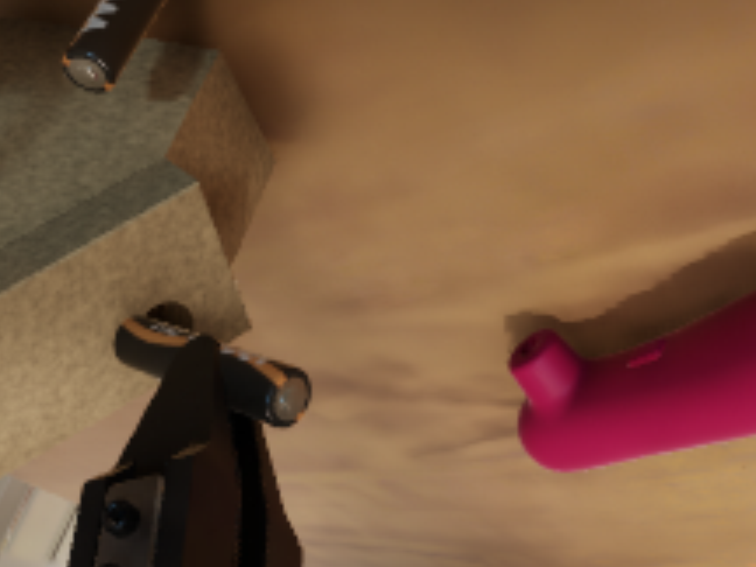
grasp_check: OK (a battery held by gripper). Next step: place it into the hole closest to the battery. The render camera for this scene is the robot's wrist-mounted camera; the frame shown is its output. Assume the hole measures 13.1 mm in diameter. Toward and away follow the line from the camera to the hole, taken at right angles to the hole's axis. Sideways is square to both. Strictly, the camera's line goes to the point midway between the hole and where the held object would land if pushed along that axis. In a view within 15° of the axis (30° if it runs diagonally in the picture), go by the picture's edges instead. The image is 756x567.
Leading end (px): [132, 340]
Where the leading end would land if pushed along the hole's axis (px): [126, 333]
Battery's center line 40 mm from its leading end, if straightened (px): [229, 452]
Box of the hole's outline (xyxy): [135, 301, 194, 359]
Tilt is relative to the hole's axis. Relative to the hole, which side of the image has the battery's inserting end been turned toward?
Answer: Left
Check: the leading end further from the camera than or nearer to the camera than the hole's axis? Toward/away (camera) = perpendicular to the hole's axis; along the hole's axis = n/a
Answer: Nearer
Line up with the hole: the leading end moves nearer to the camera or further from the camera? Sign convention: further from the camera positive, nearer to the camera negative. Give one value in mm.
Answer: 6
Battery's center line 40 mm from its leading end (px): [275, 393]
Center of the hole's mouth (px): [165, 330]
